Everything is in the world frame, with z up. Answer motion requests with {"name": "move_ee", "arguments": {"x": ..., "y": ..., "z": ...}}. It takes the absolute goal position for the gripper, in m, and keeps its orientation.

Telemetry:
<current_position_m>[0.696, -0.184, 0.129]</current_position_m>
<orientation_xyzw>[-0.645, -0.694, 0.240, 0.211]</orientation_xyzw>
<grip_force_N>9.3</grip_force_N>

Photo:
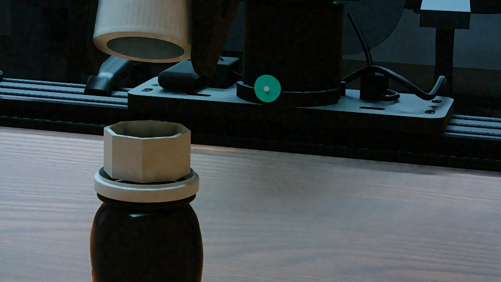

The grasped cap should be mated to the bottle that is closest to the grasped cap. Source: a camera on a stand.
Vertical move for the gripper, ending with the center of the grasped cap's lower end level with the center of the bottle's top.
{"name": "move_ee", "arguments": {"x": 0.696, "y": -0.184, "z": 0.107}}
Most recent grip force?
9.3 N
